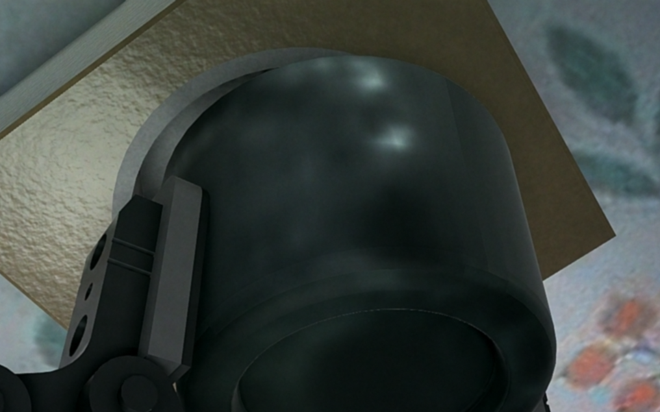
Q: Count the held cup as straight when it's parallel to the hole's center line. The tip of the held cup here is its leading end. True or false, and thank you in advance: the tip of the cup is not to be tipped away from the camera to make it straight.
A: False
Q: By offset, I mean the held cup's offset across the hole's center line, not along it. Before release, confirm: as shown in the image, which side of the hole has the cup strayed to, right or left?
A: Right
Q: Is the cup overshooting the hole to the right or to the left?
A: right
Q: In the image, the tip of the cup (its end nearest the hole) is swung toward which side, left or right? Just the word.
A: right
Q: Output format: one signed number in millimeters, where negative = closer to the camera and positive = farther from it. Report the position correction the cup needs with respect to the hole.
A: 7.9
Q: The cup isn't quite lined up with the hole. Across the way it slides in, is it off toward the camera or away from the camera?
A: toward
